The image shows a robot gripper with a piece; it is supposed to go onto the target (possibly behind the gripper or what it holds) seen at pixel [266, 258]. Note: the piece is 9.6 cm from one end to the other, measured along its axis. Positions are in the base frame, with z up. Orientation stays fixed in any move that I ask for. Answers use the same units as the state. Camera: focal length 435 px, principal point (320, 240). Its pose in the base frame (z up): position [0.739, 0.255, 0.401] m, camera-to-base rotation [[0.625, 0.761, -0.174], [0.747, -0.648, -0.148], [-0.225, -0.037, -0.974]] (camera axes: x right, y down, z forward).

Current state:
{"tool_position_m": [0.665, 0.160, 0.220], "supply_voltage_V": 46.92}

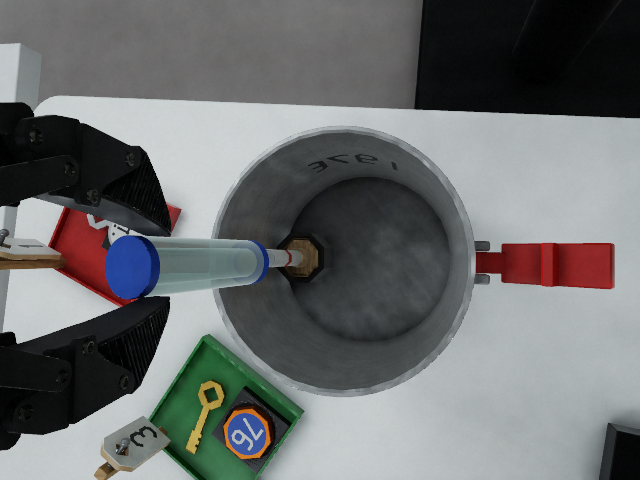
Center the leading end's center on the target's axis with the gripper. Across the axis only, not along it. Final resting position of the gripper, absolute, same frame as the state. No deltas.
[0.667, 0.166, 0.220]
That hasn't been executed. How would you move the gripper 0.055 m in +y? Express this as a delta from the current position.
[0.000, 0.055, 0.000]
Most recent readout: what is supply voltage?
46.92 V
